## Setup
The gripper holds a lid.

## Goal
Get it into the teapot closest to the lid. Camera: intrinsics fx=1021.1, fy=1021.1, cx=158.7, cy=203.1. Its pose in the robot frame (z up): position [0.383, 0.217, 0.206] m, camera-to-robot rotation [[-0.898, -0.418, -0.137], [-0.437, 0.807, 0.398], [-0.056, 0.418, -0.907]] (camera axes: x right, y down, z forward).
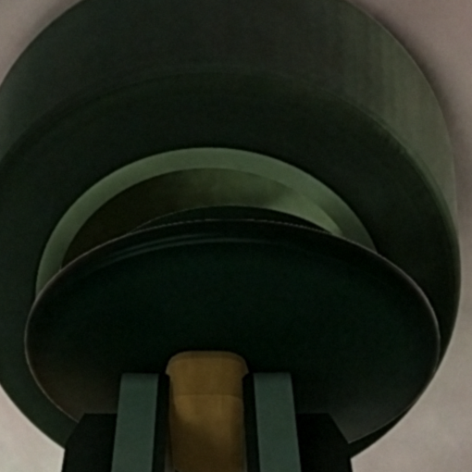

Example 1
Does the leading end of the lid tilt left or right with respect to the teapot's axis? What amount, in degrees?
0°
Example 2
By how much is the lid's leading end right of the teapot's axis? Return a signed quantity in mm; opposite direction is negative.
3.2
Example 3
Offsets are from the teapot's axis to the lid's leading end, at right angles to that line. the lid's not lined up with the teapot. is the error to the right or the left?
to the right
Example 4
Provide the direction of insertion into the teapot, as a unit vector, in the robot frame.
[0.00, 0.00, -1.00]
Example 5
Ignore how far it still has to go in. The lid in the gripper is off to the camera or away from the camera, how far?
To the camera, 10.0 mm.
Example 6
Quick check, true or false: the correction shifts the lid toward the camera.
False
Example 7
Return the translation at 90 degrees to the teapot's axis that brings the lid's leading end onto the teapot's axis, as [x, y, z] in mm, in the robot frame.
[-1.7, 10.3, 0.0]
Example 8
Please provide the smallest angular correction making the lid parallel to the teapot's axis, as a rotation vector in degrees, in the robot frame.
[21, 11, 0]
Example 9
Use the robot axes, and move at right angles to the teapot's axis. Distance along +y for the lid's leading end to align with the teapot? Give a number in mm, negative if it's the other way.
10.3
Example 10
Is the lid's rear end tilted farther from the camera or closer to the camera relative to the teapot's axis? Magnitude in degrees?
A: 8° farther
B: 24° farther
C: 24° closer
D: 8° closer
B
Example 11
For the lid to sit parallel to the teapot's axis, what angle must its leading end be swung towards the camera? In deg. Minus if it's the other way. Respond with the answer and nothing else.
-24
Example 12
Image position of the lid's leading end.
[229, 293]
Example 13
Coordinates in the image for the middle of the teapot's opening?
[209, 311]
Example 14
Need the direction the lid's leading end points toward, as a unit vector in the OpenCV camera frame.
[0.04, -0.75, 0.66]
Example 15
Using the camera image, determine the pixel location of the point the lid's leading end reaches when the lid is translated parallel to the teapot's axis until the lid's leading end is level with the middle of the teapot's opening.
[228, 259]
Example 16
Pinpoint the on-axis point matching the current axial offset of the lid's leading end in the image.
[208, 347]
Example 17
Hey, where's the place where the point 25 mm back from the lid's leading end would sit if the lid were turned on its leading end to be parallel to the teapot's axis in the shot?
[230, 386]
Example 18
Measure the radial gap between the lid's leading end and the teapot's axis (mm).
10.5 mm
